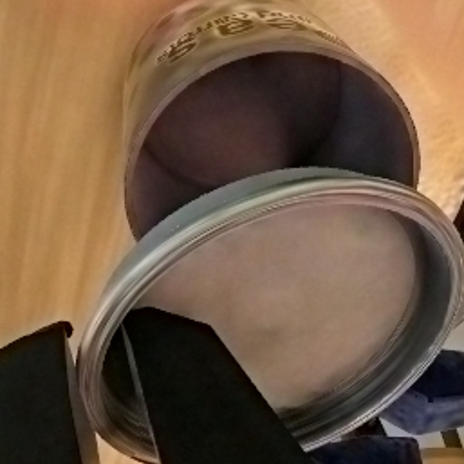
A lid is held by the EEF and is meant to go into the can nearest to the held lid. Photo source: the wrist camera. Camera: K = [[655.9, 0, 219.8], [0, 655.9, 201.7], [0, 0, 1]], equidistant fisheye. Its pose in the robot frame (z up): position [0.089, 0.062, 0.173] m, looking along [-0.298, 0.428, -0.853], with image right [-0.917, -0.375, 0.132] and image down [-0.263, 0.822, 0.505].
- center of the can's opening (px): (278, 191)
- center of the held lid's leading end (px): (268, 317)
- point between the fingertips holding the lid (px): (106, 371)
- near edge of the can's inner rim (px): (233, 60)
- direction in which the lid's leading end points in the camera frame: [-0.28, -0.57, 0.77]
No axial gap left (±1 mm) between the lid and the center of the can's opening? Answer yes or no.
no
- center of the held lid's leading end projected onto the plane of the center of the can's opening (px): (236, 210)
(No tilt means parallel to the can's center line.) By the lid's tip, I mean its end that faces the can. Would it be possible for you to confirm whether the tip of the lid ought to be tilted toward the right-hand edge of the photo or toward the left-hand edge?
It ought to be tilted toward the right-hand edge.
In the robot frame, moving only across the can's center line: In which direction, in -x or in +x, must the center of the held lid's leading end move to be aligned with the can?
-x
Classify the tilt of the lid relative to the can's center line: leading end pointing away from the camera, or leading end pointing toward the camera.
toward
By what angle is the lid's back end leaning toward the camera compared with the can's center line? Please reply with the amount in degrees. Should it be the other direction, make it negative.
-8
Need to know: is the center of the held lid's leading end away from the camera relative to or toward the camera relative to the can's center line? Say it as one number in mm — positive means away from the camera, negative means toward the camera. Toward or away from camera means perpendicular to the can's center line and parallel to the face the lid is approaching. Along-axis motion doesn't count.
1.1
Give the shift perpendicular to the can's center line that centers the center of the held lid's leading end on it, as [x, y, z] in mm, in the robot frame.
[-6.4, -7.0, 0.0]
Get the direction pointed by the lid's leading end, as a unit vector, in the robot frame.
[0.18, -0.03, -0.98]
